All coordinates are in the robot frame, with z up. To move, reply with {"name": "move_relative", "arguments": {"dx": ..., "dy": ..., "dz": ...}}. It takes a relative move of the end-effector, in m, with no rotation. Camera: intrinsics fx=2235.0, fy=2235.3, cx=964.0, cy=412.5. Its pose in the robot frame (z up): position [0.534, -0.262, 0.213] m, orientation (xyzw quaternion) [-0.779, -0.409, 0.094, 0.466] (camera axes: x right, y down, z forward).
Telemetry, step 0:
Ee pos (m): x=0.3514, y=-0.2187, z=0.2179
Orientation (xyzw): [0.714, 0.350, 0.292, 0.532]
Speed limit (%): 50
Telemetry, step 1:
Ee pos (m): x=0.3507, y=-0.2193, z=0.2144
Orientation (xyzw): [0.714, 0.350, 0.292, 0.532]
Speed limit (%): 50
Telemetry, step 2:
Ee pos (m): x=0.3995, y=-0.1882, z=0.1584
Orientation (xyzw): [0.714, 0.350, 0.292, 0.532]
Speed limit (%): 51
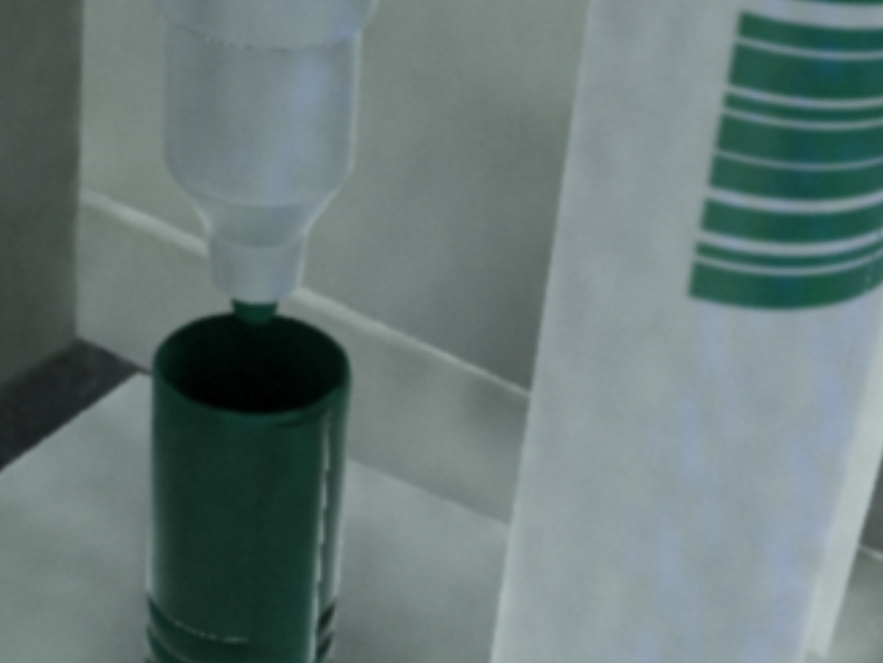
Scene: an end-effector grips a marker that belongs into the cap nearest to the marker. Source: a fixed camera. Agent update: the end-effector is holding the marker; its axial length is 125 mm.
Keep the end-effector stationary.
{"name": "move_relative", "arguments": {"dx": 0.0000, "dy": 0.0000, "dz": 0.0000}}
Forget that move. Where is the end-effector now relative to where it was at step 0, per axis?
x=0.0481, y=0.0305, z=-0.0595
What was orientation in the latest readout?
[0.714, 0.350, 0.292, 0.532]
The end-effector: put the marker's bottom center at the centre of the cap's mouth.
{"name": "move_relative", "arguments": {"dx": -0.0003, "dy": 0.0005, "dz": -0.0049}}
